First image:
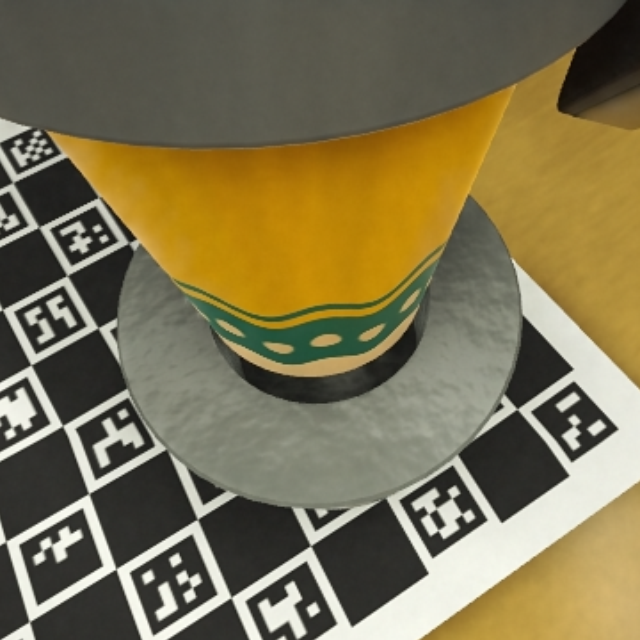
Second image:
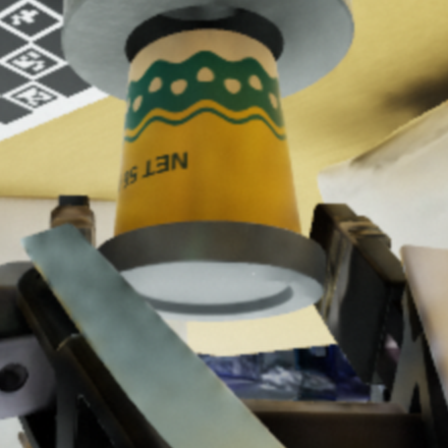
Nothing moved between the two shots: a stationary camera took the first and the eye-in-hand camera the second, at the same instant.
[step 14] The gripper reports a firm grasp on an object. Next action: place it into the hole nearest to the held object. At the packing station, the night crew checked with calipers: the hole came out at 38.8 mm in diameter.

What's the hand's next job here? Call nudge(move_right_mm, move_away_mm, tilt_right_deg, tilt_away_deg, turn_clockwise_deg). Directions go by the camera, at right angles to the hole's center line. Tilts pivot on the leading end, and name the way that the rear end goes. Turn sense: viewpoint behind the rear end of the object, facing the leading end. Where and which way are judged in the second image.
nudge(0.4, 0.4, -1, 3, 0)

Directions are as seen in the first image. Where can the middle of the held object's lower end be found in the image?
(313, 275)

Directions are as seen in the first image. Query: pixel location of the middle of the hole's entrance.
(318, 294)

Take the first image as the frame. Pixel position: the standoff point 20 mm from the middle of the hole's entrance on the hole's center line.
(305, 226)

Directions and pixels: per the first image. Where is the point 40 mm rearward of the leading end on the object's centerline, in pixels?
(275, 6)

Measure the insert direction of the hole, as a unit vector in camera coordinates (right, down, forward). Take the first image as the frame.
[0.01, 0.33, 0.95]

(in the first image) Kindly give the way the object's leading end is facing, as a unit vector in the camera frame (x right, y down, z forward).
[-0.01, 0.38, 0.93]

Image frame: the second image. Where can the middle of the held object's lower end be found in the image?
(201, 70)

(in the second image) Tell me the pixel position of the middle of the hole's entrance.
(203, 50)

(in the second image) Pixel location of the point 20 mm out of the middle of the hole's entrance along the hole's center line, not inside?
(203, 123)

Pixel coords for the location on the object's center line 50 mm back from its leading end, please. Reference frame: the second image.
(206, 266)

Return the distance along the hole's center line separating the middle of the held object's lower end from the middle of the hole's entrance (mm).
6.0 mm

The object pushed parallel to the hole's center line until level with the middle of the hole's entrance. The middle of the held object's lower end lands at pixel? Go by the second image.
(201, 49)

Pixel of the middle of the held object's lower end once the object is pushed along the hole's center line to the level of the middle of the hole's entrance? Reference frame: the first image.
(316, 292)
